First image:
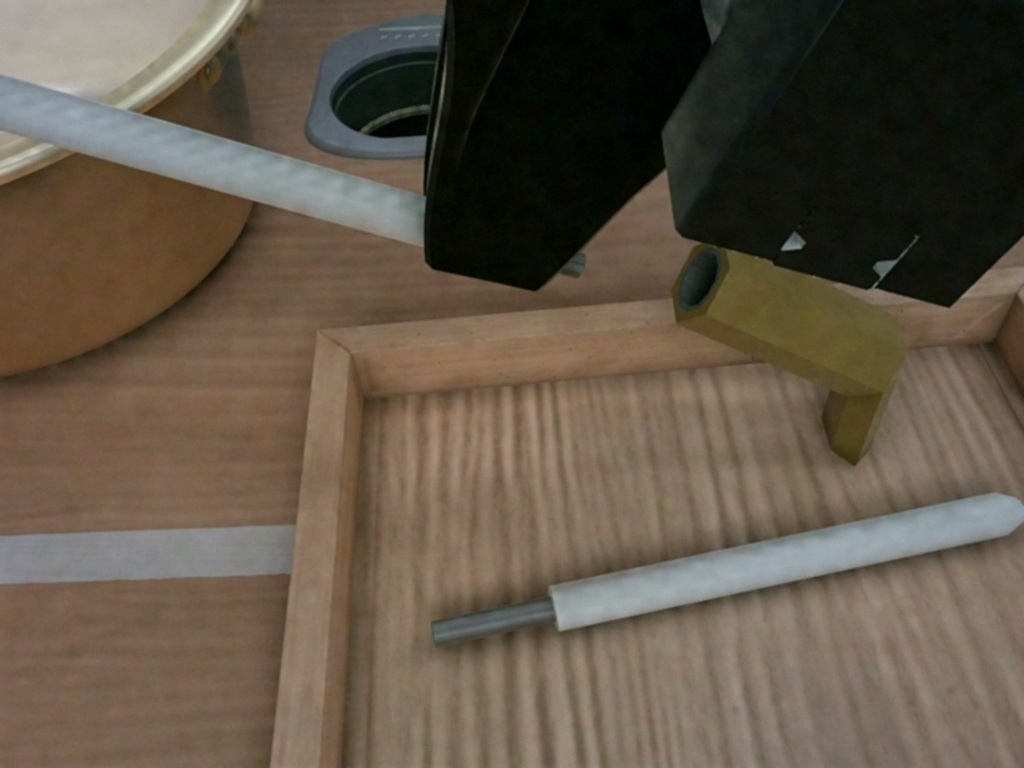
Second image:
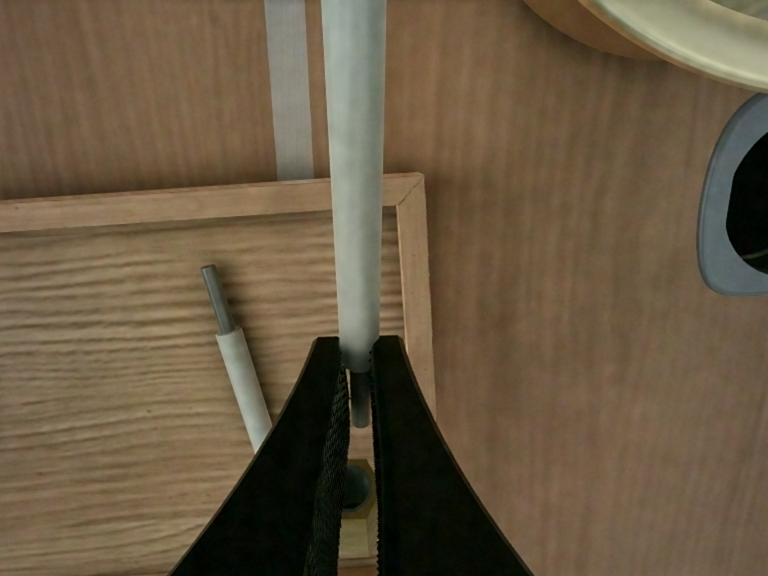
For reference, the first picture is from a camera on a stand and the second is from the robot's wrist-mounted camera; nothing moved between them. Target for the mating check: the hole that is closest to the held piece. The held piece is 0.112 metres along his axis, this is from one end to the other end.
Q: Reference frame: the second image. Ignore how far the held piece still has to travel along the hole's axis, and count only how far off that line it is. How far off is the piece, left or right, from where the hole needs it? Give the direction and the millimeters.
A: 4 mm right
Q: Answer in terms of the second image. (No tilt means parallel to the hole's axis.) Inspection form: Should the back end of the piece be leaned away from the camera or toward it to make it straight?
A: The back end should be leaned 10° toward the camera.
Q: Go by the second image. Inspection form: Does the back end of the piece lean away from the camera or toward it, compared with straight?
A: The back end leans 10° away from the camera.
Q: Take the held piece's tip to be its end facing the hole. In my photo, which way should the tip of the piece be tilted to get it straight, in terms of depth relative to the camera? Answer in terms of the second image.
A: Away from the camera
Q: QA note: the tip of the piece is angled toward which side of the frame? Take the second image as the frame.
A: Left
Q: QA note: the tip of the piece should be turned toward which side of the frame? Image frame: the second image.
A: Right
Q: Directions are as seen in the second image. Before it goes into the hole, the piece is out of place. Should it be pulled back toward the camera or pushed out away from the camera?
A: Pulled back
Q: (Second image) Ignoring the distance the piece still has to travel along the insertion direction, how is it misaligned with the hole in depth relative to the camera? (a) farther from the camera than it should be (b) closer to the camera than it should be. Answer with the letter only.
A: a
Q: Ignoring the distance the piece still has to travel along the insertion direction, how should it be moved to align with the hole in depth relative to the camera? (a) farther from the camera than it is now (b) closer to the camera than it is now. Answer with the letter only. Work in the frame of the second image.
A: b
